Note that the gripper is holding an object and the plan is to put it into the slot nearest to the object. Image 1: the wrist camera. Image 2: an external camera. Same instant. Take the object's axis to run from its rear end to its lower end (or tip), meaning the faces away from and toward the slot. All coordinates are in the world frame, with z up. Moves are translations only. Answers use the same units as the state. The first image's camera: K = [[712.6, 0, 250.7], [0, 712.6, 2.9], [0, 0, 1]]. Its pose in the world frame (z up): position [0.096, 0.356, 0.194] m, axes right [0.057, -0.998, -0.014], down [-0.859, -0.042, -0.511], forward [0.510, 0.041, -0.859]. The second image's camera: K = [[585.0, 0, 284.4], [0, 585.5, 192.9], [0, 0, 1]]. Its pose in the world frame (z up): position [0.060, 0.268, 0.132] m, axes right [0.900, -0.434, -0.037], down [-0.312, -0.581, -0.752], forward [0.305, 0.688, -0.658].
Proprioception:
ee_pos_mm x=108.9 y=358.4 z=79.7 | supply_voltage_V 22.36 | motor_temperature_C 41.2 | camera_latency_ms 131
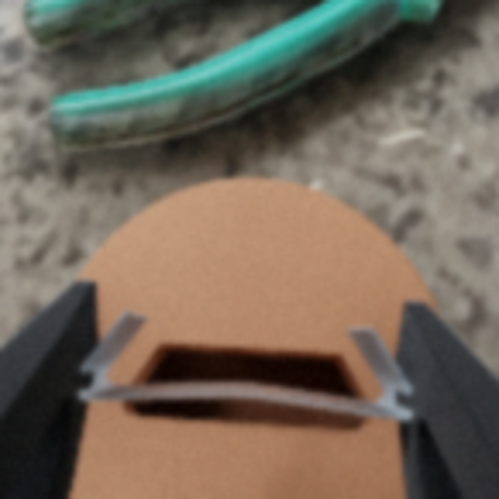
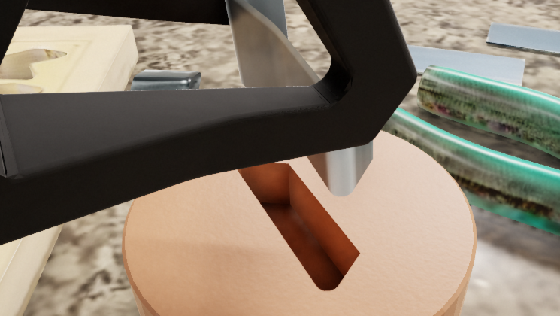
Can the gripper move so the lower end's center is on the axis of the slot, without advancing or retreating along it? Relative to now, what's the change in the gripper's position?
x=-2.6 y=-0.2 z=0.0
